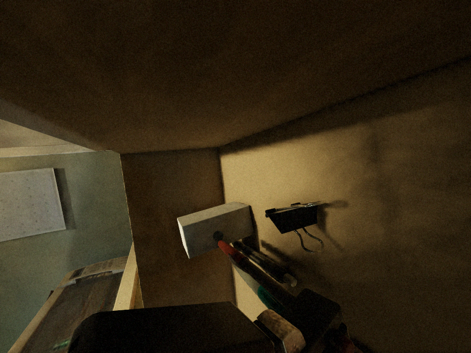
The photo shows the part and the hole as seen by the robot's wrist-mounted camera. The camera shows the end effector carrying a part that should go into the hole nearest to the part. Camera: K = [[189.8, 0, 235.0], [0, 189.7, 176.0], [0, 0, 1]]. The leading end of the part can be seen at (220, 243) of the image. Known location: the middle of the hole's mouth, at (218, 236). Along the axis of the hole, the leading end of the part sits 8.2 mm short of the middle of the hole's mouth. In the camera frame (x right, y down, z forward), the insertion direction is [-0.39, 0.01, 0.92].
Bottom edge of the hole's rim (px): (218, 241)
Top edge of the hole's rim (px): (218, 230)
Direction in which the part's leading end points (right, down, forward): [-0.44, 0.00, 0.90]
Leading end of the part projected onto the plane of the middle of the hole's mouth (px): (218, 241)
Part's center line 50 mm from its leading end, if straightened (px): (238, 260)

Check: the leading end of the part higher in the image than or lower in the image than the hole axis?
Lower

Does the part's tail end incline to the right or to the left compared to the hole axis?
Right

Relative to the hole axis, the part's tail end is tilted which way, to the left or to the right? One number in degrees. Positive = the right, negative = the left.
3
